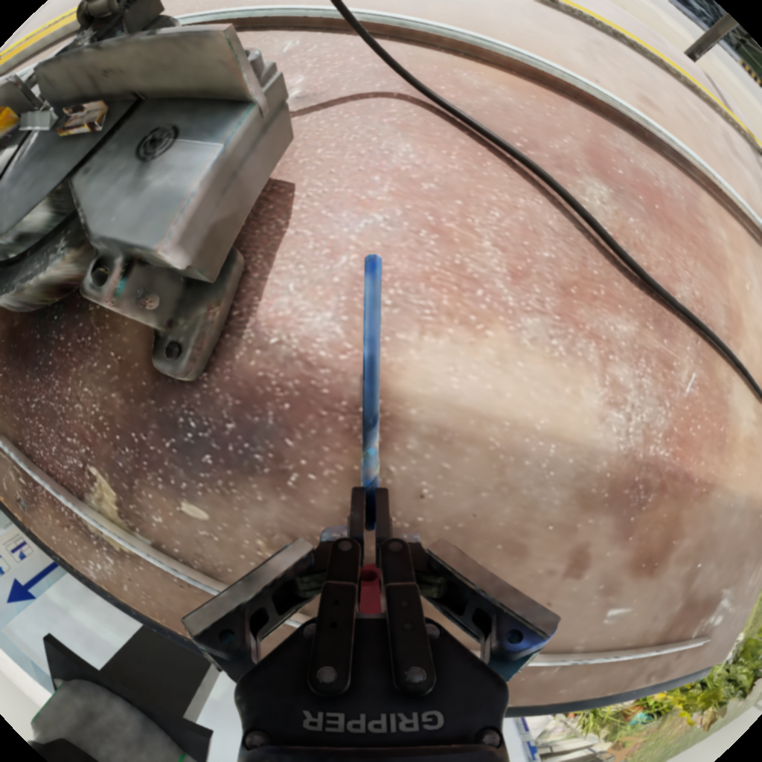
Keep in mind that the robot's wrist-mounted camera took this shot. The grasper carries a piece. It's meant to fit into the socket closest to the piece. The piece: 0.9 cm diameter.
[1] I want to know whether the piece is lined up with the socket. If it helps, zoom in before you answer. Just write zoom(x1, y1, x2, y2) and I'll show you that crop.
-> zoom(310, 460, 450, 600)
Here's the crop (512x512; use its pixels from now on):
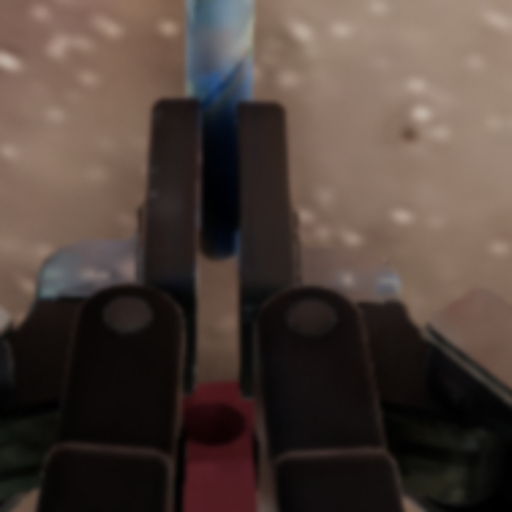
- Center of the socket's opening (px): x=212, y=423
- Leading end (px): x=218, y=254
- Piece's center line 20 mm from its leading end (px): x=219, y=137
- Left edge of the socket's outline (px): x=177, y=422
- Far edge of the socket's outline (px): x=212, y=402
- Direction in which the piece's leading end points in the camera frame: [-0.02, 0.99, 0.16]
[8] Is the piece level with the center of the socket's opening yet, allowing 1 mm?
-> No
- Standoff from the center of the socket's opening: 33 mm
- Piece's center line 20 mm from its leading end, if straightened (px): x=220, y=138
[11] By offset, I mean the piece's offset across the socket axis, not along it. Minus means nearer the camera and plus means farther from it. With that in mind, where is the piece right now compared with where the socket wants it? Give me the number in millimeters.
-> +2 mm
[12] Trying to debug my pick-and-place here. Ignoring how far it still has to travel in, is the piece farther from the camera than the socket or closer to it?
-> Farther
